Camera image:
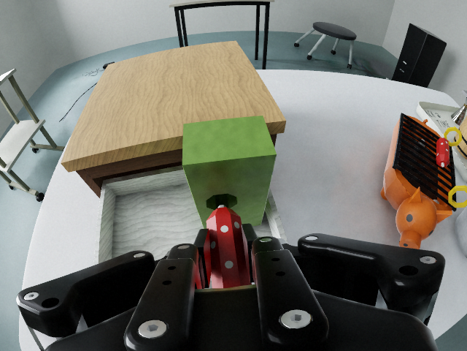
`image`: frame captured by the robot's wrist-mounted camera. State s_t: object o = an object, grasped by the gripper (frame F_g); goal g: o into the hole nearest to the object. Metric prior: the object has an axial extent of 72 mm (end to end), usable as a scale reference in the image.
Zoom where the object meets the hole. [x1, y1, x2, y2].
[160, 160, 330, 330]
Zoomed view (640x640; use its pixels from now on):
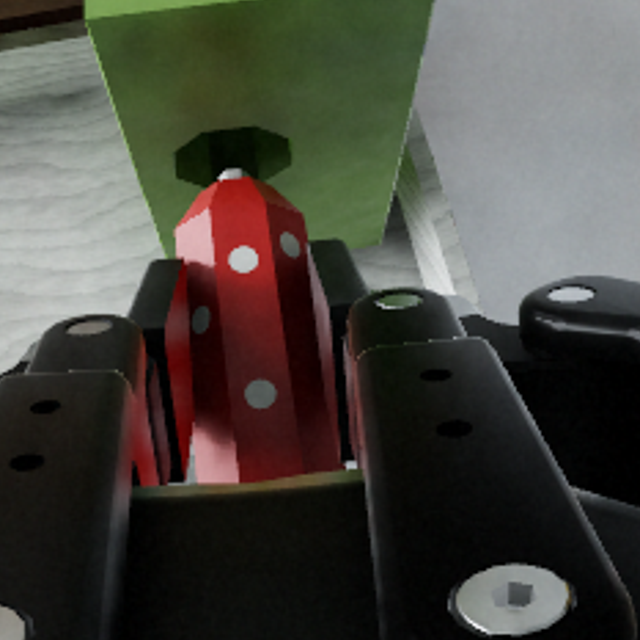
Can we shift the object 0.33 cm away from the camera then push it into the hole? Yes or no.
No. Swing the object's back end 2.7° away from the camera, pivoting on its leading end. Then make that move, and push it straight in.
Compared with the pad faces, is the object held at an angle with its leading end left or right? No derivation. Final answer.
Left
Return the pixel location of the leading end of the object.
[233, 175]
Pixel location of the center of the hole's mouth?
[232, 160]
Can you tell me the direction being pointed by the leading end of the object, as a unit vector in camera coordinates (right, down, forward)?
[-0.13, -0.77, 0.62]
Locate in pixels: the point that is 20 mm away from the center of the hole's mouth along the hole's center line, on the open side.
[245, 258]
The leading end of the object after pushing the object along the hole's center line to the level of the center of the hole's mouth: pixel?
[230, 151]
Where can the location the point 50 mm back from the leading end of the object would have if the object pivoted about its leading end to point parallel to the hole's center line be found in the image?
[269, 450]
